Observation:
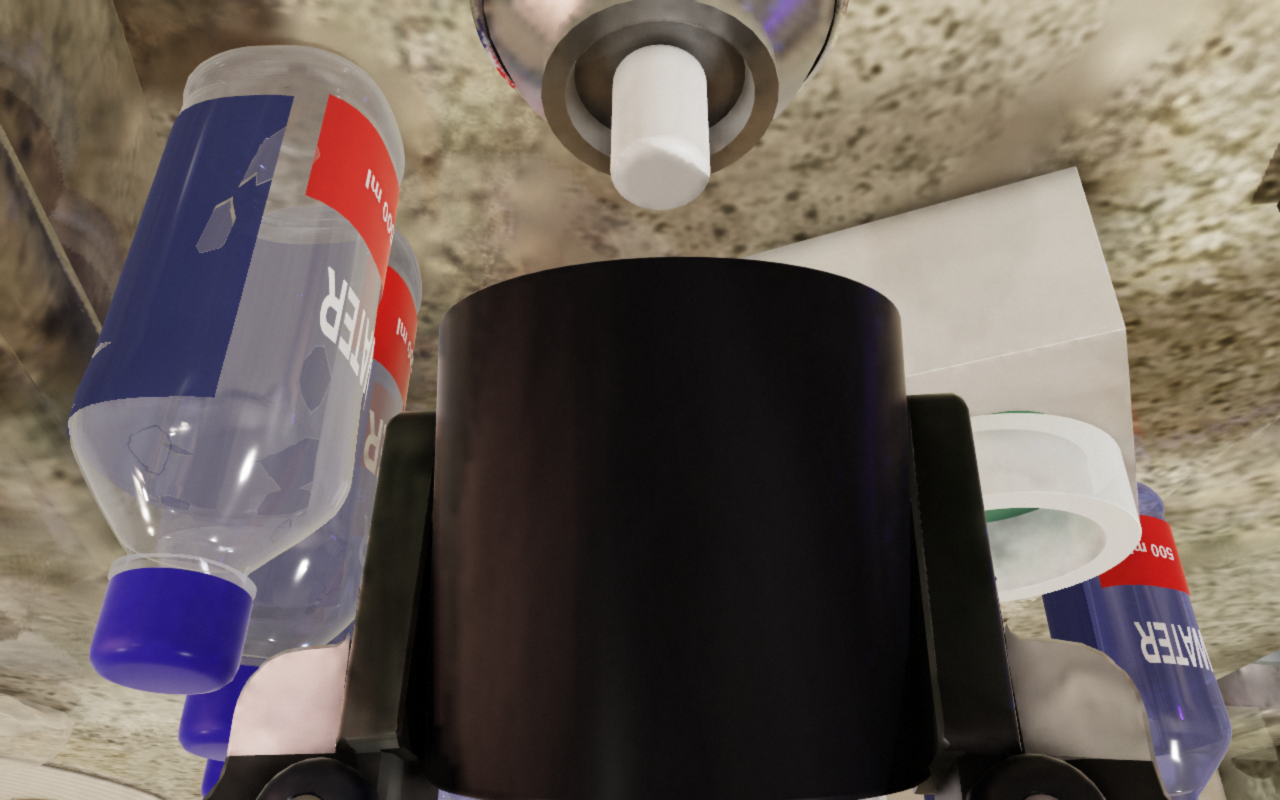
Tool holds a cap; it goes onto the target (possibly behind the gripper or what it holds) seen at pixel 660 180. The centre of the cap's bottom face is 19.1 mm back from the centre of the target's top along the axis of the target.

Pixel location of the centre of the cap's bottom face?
(668, 336)
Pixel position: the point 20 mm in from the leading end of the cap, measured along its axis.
(672, 511)
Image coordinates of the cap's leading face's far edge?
(668, 390)
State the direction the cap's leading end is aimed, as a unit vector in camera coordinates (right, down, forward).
[-0.01, -0.97, 0.23]
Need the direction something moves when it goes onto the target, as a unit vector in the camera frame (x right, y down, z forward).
[0.00, -0.85, 0.53]
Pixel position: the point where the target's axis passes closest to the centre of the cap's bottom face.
(661, 308)
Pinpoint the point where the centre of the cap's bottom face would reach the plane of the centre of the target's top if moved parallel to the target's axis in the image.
(667, 210)
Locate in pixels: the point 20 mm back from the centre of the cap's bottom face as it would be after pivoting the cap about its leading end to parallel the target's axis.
(670, 493)
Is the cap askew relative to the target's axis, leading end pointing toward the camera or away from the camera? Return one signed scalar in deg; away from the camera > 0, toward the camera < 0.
-19
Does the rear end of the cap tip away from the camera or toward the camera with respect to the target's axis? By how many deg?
Away, 19 deg
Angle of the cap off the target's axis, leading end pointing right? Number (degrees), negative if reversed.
0
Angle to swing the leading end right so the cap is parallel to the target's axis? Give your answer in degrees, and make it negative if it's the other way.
0
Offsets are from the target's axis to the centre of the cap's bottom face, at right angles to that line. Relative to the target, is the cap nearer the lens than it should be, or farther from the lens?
Farther
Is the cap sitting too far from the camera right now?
Yes
